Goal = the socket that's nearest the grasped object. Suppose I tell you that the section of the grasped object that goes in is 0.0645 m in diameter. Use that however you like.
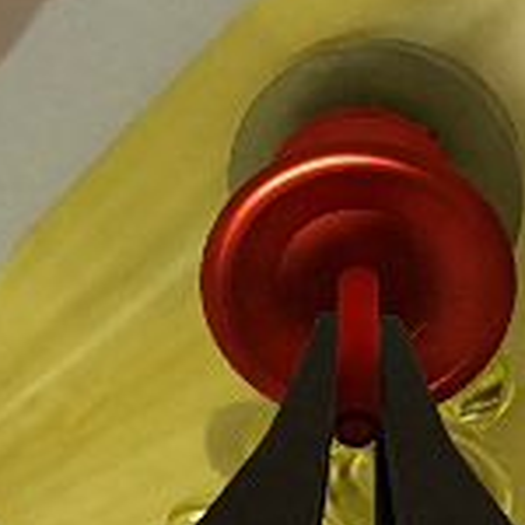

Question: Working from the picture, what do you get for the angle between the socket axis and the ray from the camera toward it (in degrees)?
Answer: 23 degrees
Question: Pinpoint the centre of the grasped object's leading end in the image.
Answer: [359, 201]
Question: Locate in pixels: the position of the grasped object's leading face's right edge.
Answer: [456, 200]
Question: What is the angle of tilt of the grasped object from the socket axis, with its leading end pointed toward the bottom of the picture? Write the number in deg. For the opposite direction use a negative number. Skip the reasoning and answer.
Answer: 1
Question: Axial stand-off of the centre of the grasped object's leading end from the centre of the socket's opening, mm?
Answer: Unclear from this far: roughly 2 to 28 mm. A closer look would settle it.
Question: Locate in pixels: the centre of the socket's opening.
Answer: [368, 200]
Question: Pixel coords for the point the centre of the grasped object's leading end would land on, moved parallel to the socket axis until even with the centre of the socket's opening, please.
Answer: [368, 190]
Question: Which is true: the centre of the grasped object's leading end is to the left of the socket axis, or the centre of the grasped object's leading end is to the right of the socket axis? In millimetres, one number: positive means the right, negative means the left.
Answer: 0.3
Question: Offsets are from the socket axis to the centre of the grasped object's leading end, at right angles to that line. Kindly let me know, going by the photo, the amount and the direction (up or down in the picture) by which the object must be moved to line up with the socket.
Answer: Down, 3.6 mm
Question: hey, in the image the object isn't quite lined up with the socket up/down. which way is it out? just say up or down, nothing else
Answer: up
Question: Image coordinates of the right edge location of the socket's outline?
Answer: [462, 206]
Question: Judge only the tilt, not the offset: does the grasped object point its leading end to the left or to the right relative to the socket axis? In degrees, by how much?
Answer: Left, 14 degrees
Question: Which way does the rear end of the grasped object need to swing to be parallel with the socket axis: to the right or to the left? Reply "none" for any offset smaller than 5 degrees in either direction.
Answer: Left
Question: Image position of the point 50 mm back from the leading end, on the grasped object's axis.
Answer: [358, 256]
